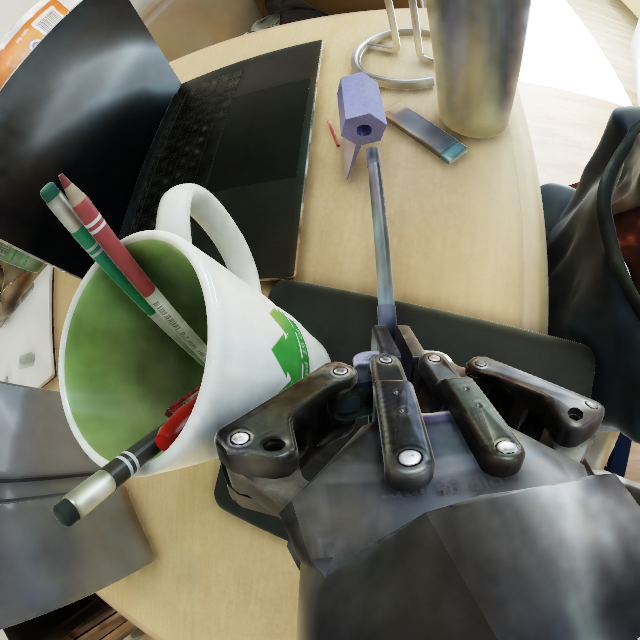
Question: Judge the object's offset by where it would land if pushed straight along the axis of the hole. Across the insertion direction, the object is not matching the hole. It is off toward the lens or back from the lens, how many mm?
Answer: Toward the lens, 2.9 mm.
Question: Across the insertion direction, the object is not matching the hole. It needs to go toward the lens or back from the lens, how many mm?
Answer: Back from the lens, 2.9 mm.
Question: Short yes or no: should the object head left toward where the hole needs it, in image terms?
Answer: Yes
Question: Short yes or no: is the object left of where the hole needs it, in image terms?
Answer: No
